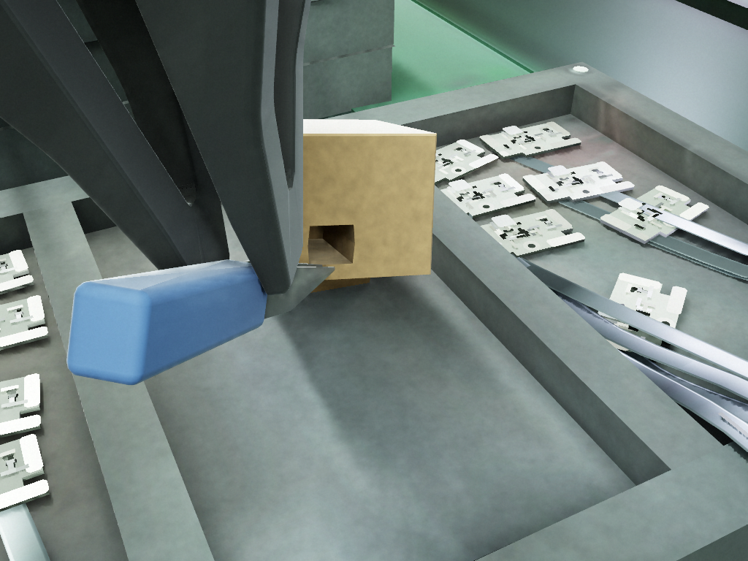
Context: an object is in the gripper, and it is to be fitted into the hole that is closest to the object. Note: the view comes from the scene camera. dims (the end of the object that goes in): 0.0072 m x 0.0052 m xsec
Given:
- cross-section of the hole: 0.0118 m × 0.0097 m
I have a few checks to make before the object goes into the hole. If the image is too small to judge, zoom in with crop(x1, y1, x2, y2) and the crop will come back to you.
crop(270, 180, 440, 350)
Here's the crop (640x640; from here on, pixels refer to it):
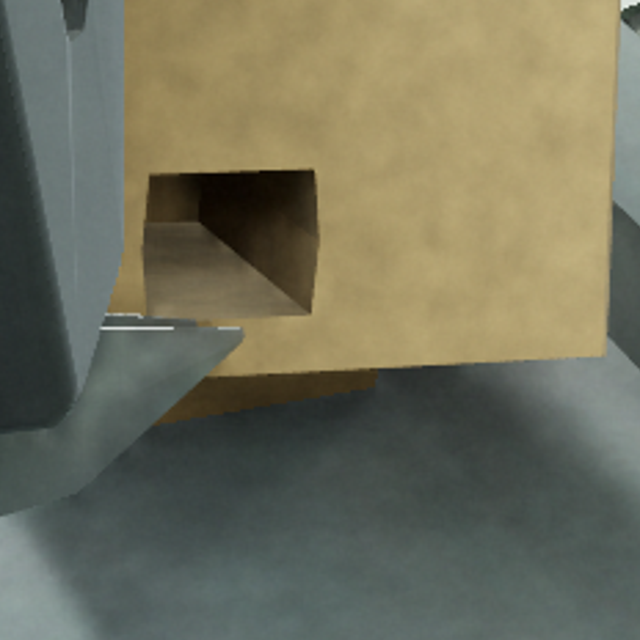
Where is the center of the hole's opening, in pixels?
(231, 245)
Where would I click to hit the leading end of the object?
(215, 331)
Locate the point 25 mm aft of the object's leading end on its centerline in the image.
(122, 358)
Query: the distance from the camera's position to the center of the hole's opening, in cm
19.9 cm
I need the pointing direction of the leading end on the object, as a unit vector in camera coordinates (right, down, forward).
[0.15, -0.08, 0.99]
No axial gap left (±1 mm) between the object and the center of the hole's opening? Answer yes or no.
No
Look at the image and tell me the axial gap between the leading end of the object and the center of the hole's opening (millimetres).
6 mm
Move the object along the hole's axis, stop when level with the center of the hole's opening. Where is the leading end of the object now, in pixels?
(193, 310)
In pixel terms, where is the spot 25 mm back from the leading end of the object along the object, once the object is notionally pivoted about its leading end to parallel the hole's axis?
(327, 436)
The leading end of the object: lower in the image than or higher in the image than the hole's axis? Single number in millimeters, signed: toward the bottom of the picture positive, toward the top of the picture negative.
+4
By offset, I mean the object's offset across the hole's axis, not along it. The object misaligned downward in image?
Yes
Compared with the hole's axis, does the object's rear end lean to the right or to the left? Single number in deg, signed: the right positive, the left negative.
-26
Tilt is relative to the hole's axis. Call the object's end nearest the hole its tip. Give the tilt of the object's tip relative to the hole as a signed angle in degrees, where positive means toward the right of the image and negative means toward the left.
+26°
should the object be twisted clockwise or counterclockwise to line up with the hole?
counterclockwise
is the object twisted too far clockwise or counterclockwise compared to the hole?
clockwise
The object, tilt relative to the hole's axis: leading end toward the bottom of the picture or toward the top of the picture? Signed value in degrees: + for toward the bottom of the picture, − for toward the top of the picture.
+10
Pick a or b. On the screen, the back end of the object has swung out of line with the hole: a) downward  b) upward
b
